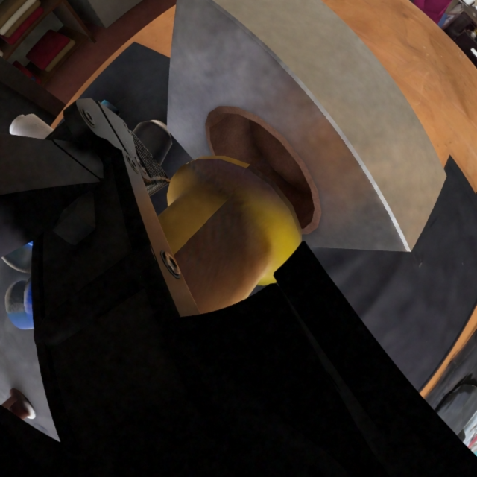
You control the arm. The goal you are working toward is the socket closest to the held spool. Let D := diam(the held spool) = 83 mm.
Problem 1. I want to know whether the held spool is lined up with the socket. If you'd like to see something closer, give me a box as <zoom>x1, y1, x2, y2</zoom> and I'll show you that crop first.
<zoom>140, 60, 430, 350</zoom>
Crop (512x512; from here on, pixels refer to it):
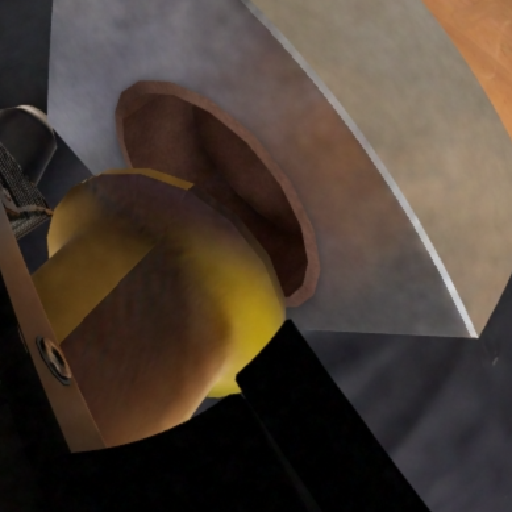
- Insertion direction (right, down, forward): [0.72, -0.66, 0.21]
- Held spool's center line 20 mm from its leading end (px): (122,333)
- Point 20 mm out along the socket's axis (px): (162,239)
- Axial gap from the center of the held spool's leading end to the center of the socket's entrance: 33 mm
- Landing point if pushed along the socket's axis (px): (229,229)
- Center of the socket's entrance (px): (205,203)

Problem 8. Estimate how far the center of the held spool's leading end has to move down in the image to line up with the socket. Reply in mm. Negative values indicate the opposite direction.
-12

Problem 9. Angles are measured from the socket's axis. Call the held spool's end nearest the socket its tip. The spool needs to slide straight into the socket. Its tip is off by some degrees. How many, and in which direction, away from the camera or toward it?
29 degrees, away from the camera.

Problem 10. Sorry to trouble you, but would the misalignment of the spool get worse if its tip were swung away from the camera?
Yes
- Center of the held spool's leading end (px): (157,294)

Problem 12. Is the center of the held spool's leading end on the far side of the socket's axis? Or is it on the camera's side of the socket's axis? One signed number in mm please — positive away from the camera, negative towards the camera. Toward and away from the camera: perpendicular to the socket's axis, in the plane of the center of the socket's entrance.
-1
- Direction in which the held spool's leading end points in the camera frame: [0.48, -0.59, 0.65]
